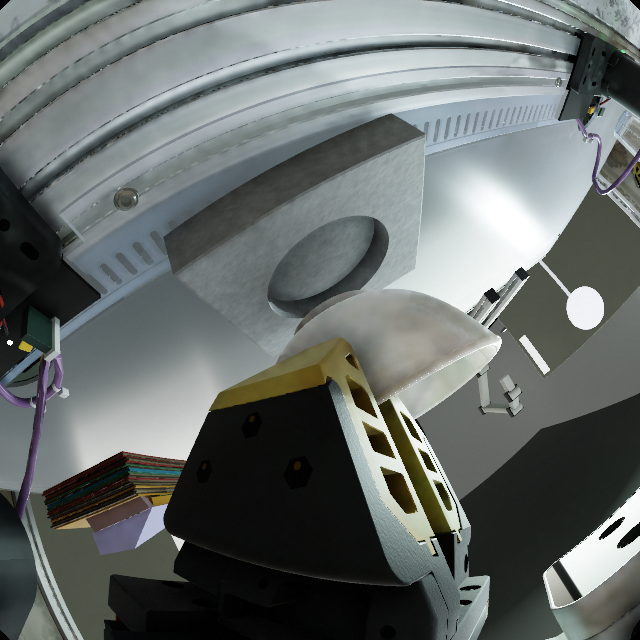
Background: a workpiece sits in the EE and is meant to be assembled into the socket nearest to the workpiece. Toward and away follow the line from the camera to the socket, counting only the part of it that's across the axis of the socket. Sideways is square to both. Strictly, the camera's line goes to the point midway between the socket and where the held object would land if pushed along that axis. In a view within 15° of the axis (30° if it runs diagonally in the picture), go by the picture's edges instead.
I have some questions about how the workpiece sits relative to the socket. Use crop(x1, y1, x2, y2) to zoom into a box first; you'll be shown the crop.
crop(150, 120, 450, 420)
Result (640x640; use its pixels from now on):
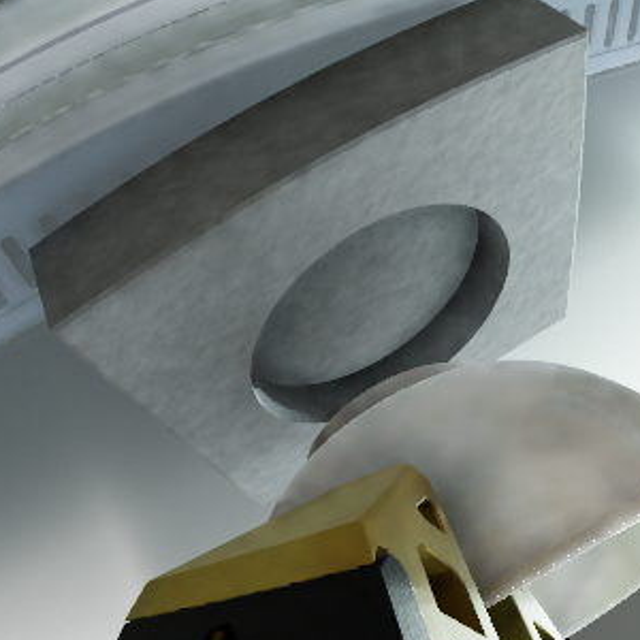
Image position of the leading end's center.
(398, 432)
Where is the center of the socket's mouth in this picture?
(388, 325)
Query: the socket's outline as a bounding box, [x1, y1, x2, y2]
[251, 204, 509, 423]
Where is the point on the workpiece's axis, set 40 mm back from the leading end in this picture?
(479, 571)
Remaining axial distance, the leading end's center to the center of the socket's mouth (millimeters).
35 mm
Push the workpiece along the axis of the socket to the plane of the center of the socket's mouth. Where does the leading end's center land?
(331, 332)
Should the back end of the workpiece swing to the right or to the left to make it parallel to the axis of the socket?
right
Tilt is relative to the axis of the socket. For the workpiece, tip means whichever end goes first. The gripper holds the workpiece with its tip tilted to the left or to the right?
The tip is tilted to the right.
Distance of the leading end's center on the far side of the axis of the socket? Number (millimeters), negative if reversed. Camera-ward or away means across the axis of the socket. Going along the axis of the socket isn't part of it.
-14
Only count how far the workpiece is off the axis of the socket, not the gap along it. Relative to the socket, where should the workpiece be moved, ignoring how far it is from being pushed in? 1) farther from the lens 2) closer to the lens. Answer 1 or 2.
1
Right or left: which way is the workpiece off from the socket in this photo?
It's off to the left.
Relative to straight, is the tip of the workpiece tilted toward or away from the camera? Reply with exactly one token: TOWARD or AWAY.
AWAY
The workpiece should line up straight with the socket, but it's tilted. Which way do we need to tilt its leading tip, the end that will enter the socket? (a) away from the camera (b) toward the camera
b
